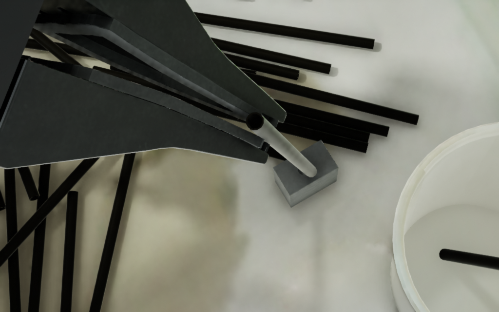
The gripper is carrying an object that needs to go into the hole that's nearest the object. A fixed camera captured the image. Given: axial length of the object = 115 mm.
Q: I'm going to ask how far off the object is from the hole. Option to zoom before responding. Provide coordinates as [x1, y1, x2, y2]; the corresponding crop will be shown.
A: [240, 110, 340, 210]
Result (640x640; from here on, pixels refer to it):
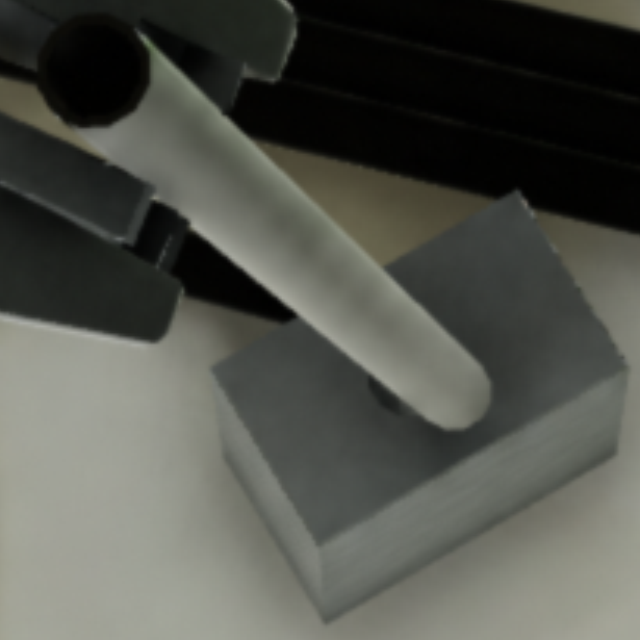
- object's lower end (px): [454, 392]
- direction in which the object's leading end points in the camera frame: [0.18, 0.12, 0.98]

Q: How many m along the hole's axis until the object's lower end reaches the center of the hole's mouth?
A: Can't tell exactly when looking along the axis: about 0.0000 to 0.0170 m. A look from the side would settle it.
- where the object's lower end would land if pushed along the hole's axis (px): [453, 402]

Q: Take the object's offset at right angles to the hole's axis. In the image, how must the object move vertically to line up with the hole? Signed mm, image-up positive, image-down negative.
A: +1.6 mm

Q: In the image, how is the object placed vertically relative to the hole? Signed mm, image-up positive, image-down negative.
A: -1.6 mm

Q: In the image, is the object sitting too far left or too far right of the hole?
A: Right

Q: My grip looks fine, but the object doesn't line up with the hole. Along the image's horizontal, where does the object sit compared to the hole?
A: To the right of it.

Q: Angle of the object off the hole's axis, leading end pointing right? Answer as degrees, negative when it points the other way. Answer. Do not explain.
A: +7

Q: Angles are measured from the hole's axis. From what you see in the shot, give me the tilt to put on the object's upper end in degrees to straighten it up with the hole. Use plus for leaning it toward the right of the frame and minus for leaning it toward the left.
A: 7°

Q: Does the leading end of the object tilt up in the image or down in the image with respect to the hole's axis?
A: up
